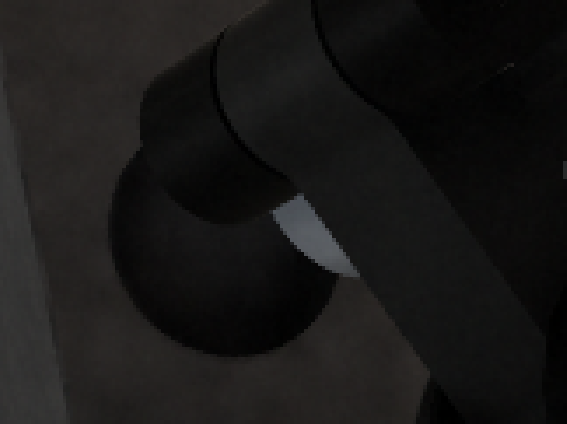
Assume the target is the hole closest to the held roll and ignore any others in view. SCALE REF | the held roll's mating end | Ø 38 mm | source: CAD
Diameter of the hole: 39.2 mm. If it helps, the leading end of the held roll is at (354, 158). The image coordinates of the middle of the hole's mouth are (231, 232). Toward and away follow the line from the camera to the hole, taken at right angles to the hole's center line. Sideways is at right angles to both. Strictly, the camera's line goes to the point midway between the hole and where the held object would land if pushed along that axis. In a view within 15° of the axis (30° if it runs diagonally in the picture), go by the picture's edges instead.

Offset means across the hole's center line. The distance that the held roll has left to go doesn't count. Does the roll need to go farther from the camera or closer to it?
Closer to the camera, by 13.4 mm.
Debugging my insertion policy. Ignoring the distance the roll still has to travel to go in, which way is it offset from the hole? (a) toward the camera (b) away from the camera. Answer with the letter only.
b
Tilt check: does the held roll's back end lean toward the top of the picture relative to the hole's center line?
no
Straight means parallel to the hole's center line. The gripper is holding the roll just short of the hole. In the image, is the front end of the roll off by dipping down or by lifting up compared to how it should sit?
up
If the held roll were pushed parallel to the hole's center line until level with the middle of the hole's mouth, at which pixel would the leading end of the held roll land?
(300, 200)
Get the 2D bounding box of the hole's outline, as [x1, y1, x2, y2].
[109, 117, 342, 356]
